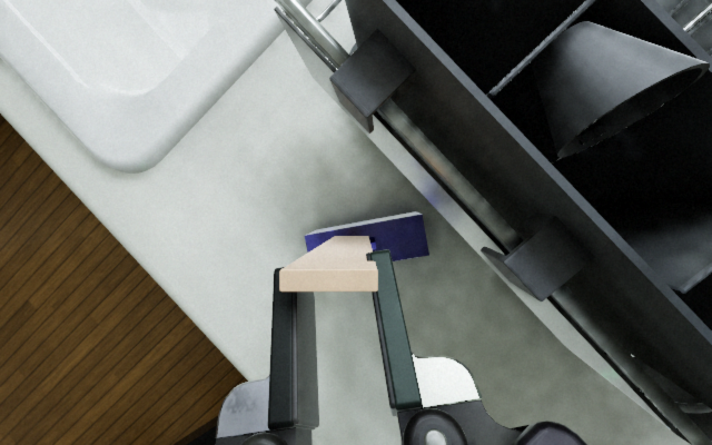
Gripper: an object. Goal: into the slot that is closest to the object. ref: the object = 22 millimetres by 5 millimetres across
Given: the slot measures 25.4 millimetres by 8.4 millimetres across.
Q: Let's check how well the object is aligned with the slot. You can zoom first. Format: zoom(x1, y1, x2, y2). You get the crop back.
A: zoom(310, 180, 430, 300)
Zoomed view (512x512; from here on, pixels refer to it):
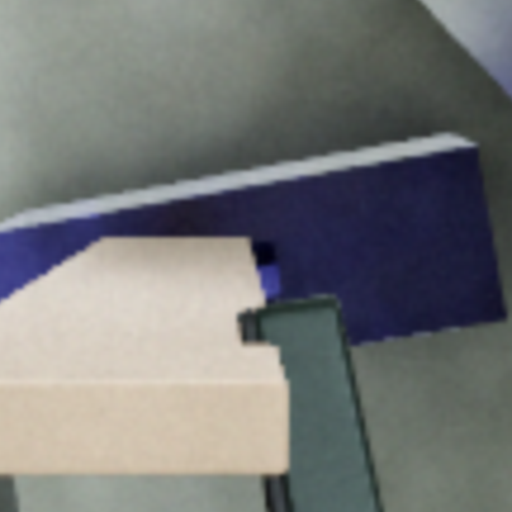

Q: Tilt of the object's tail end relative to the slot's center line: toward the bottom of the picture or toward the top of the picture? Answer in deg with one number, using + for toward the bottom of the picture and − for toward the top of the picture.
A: -3

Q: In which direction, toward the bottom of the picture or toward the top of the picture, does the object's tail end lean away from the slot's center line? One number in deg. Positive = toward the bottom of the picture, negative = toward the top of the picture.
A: -3

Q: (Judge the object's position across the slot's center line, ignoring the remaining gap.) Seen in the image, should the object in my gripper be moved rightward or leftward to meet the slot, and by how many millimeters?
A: Rightward, 3 mm

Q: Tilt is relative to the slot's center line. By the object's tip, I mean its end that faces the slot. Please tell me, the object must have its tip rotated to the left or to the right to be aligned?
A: To the right.

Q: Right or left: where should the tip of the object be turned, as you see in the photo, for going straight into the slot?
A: right

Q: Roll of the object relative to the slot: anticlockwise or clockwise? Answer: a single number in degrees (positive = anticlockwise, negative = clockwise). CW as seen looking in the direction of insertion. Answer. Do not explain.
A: -10

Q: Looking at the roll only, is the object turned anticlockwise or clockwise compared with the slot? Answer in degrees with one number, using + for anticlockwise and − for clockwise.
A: -10

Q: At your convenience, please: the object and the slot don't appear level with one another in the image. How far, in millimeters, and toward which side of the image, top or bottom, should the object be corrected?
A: Toward the bottom, 5 mm

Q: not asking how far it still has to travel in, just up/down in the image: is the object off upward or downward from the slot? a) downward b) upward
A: b
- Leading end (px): (175, 253)
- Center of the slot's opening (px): (195, 281)
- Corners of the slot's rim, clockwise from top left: (110, 269), (272, 240), (282, 294), (120, 322)
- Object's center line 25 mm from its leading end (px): (168, 266)
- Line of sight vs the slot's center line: 10°
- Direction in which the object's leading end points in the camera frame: [0.02, -0.01, 1.00]

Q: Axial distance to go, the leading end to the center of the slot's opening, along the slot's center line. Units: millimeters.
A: Can't tell exactly from nearly end-on: probably 0 to 7 mm. A look from the side would help.
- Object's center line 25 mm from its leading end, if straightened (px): (156, 277)
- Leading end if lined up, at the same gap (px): (193, 285)
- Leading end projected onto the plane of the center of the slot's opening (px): (177, 250)
